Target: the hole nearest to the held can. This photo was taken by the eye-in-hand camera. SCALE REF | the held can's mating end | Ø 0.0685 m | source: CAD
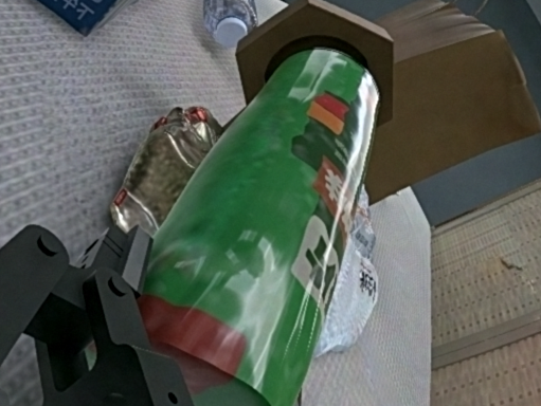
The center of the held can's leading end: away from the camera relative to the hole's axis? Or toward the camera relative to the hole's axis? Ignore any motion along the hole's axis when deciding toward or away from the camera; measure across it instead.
Toward
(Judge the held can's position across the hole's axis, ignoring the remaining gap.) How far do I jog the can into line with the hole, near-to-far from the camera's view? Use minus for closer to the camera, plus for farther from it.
+3.2 mm
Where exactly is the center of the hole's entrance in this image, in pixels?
x=319, y=86
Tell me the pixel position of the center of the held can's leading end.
x=323, y=99
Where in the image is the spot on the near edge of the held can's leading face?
x=313, y=47
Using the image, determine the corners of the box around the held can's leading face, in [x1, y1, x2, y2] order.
[270, 47, 379, 146]
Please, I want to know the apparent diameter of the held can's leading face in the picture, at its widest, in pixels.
112 px
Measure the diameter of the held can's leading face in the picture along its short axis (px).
95 px
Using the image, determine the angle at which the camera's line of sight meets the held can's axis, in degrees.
27 deg
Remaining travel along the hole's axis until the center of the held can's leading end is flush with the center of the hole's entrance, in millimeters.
27.5 mm
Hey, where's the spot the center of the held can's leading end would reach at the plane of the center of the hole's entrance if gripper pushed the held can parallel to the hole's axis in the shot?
x=319, y=81
